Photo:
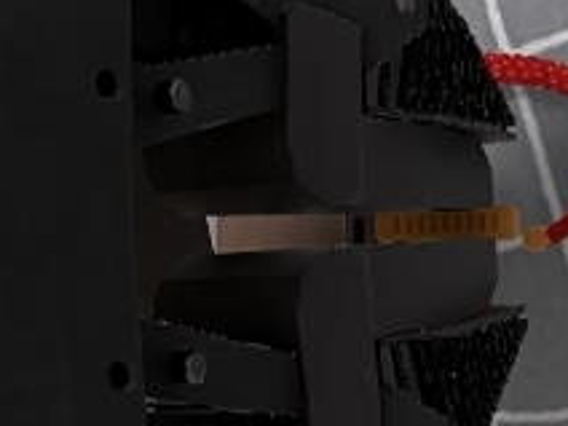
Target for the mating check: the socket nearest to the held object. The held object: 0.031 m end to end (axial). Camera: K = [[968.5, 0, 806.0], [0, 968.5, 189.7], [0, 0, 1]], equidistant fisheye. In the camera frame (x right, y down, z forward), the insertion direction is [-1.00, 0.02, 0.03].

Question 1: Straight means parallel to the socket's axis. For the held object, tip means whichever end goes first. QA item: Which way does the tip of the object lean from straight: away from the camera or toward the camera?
The tip leans 19° toward the camera.

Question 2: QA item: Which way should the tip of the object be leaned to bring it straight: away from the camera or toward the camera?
The tip should be leaned 19° away from the camera.
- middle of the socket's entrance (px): x=358, y=237
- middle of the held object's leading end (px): x=376, y=226
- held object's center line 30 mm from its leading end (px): x=516, y=222
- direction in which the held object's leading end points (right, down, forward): [-0.95, 0.02, -0.30]
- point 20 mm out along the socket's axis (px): x=443, y=236

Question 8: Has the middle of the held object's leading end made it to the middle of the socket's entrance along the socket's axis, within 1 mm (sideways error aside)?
no
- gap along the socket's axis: 4.4 mm
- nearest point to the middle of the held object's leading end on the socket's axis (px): x=376, y=237
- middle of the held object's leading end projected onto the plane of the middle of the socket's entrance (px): x=358, y=226
